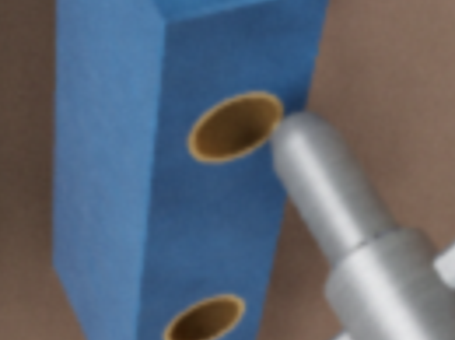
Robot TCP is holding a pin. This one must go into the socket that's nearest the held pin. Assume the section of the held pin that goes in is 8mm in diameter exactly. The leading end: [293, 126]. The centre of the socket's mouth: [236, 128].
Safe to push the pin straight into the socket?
Not yet. Swing the pin's back end 4° nearer to the camera, pivoting on its leading end. Move the pin 5.3 mm to the left. Then push it straight in.
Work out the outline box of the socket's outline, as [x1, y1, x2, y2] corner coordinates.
[194, 97, 277, 158]
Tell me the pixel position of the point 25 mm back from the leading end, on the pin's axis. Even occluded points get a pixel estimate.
[410, 319]
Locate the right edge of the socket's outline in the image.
[275, 106]
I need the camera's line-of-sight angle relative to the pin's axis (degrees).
62°
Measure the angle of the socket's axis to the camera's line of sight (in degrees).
57°
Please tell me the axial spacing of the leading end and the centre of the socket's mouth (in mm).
3.1 mm
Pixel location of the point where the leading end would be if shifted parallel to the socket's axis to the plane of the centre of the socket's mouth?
[280, 104]
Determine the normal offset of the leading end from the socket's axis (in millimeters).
5.3 mm
